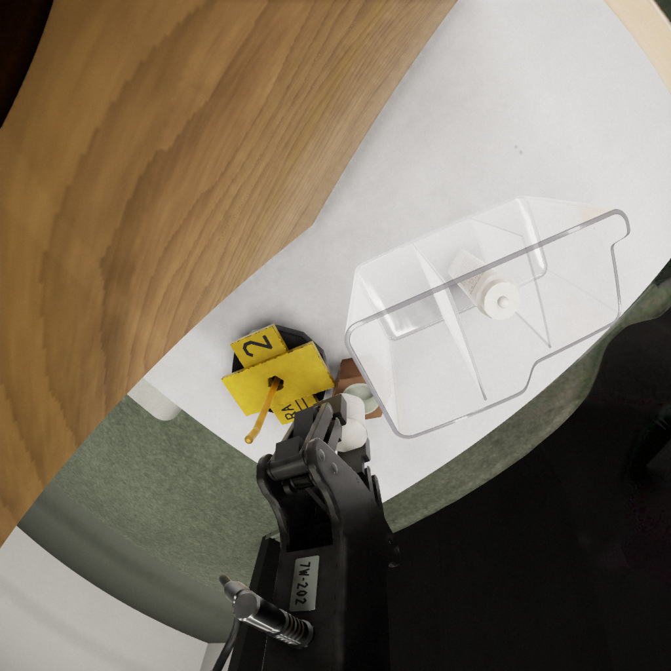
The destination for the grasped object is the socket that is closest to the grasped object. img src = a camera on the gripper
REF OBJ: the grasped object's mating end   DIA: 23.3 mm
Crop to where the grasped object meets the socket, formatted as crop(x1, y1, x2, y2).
crop(300, 340, 410, 450)
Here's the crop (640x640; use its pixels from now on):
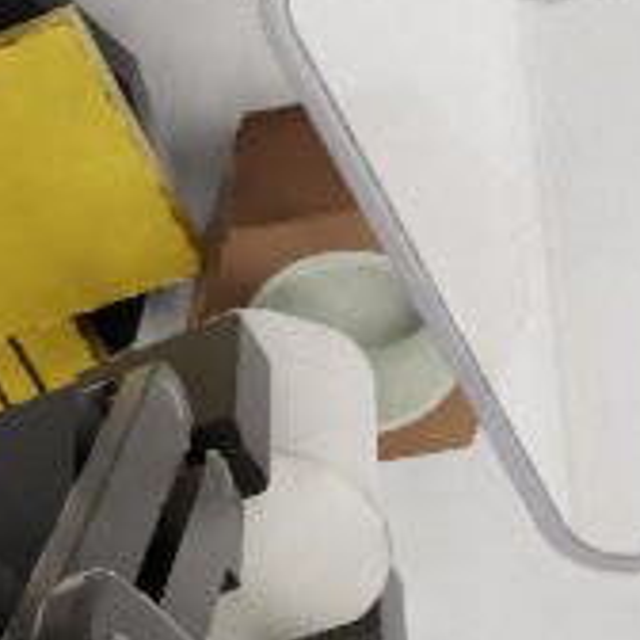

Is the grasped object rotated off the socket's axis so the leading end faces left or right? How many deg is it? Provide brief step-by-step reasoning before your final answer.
Leading end at (266,396)
20 mm back along its center line: (259,517)
If it were straight, that would be at (255,517)
The difference has a component of 4.9 px right
At about 10.12 px/mm, that's 4.9 / 10.12 = 0.5 mm
Its back end leans asin(0.5 / 20) = 1° that way, so its leading end points left
=> Left, 1°

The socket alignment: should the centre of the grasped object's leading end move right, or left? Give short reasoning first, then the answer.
Leading end at (266,396), socket at (352,345)
Gap along the axis ≈ 16.4 mm
Pushed straight in, it lands at (274,309)
Its miss has a component of 80.6 px left
Scale that way ≈ 8.73 px/mm
Offset = 80.6 / 8.73 = 9.2 mm
=> Right

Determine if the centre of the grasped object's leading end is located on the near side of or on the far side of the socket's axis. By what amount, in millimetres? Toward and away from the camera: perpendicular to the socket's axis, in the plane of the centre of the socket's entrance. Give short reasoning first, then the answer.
Leading end at (266,396), socket at (352,345)
Gap along the axis ≈ 16.4 mm
Pushed straight in, it lands at (274,309)
Its miss has a component of 31.7 px to the near side
Scale that way ≈ 7.09 px/mm
Offset = 31.7 / 7.09 = 4.5 mm
=> Near side, 4.5 mm

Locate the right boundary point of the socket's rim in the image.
(457,351)

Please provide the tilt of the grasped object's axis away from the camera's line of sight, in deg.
37°

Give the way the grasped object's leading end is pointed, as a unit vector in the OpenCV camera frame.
[0.06, -0.43, 0.90]

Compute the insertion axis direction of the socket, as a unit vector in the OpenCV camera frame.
[0.08, -0.42, 0.90]

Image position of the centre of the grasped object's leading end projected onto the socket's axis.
(349,433)
